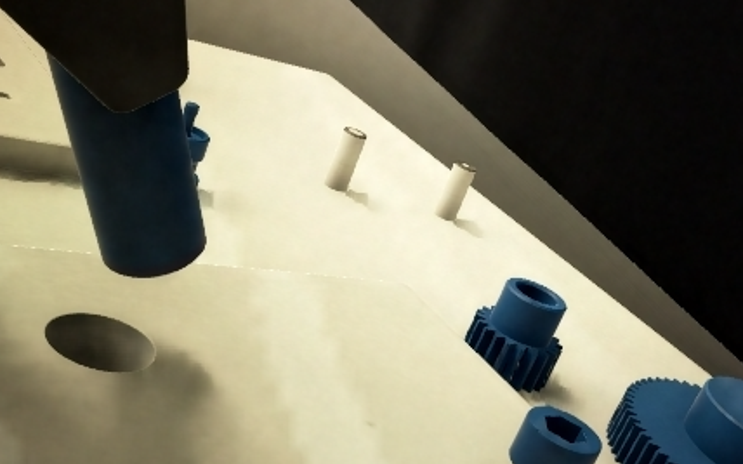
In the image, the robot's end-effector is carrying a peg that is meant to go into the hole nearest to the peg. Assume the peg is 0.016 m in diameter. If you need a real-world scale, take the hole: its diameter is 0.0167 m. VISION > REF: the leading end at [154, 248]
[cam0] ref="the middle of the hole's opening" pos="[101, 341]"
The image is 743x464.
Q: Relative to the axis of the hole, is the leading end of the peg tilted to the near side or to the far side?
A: far side
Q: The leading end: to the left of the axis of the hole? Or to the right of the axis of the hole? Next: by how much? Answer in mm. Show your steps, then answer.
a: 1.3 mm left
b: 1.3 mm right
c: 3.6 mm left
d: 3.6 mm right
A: Leading end at [154, 248], hole at [101, 341]
Gap along the axis ≈ 15.8 mm
Pushed straight in, it lands at [128, 334]
Its miss has a component of 23.3 px right
Scale that way ≈ 6.54 px/mm
Offset = 23.3 / 6.54 = 3.6 mm
Answer: d
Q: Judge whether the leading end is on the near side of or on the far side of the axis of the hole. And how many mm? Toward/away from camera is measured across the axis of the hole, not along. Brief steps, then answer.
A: Leading end at [154, 248], hole at [101, 341]
Gap along the axis ≈ 15.8 mm
Pushed straight in, it lands at [128, 334]
Its miss has a component of 13.6 px to the far side
Scale that way ≈ 3.07 px/mm
Offset = 13.6 / 3.07 = 4.4 mm
Answer: far side, 4.4 mm
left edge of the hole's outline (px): [46, 326]
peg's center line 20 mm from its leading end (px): [128, 135]
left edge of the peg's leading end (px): [103, 250]
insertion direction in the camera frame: [-0.37, 0.86, 0.36]
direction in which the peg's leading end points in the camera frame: [0.02, 0.78, 0.63]
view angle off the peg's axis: 56°
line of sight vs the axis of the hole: 61°
